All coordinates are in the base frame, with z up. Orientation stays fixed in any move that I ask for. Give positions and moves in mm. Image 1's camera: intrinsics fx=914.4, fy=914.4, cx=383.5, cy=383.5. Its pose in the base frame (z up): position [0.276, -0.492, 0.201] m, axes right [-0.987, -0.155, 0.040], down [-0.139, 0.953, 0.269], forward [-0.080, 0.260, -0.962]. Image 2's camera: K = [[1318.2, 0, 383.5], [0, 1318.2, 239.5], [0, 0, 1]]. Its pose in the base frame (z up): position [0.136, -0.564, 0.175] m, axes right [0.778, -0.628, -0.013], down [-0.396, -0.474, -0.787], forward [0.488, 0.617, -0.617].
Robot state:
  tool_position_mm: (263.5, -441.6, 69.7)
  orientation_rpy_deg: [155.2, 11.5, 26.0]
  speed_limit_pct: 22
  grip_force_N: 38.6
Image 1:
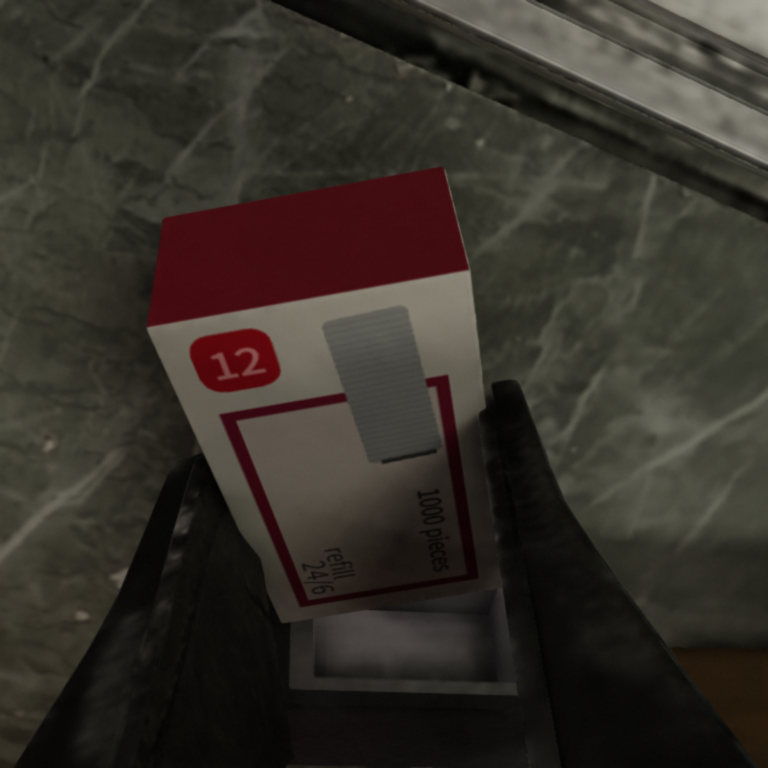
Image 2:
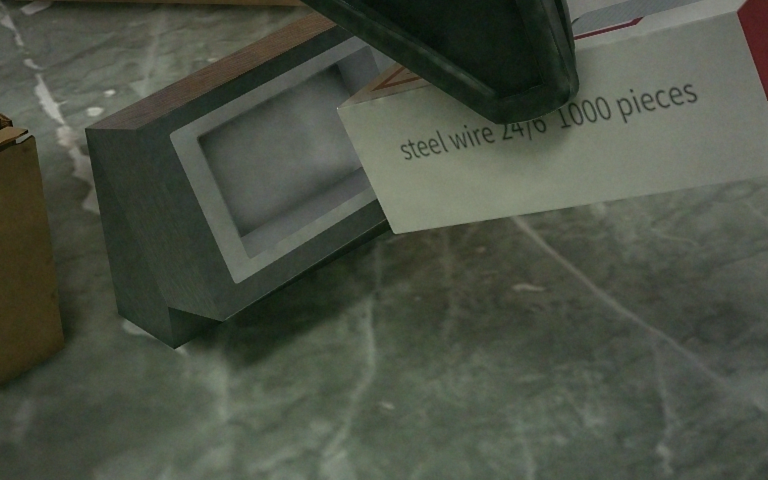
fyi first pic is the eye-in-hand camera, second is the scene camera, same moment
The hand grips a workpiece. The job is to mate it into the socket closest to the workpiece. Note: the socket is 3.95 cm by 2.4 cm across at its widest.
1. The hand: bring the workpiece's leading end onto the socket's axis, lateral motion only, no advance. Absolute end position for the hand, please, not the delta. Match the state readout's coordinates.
(254.6, -442.8, 67.6)
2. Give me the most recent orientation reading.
[155.2, 11.5, 26.0]
